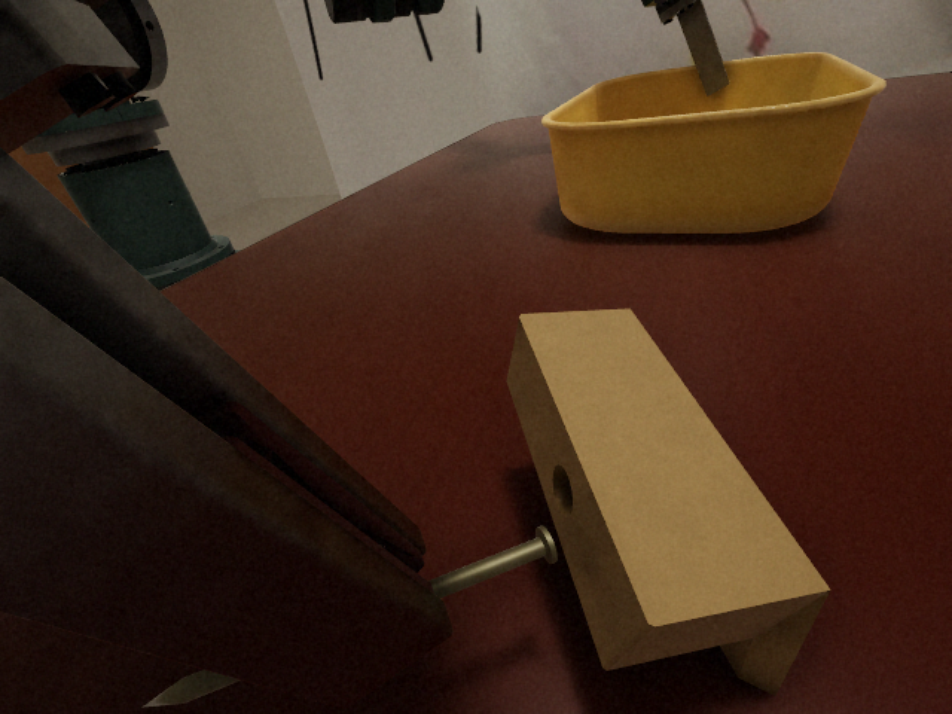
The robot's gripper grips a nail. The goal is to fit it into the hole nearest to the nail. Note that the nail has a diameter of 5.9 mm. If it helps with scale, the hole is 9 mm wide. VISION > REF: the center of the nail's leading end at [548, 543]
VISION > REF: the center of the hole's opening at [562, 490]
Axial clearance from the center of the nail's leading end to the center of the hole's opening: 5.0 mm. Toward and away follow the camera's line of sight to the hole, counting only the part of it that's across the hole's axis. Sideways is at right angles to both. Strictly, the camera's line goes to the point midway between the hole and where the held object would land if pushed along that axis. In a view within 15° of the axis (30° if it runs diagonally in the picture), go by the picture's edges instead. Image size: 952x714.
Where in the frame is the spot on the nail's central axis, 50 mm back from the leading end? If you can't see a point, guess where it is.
[223, 674]
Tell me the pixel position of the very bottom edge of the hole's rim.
[567, 517]
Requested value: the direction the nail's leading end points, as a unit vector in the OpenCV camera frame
[0.93, -0.25, 0.26]
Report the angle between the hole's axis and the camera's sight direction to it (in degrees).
70 degrees
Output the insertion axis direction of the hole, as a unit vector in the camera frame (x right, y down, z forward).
[0.98, -0.07, 0.20]
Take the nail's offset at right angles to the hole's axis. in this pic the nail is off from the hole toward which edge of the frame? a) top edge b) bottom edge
b
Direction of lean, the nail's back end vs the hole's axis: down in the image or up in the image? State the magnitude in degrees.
Down, 11 degrees
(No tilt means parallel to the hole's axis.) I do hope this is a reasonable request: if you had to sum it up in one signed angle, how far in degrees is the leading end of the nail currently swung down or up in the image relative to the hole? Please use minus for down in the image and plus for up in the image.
+11°
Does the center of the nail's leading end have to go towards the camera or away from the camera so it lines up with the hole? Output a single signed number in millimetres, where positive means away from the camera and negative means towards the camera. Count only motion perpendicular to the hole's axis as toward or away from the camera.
2
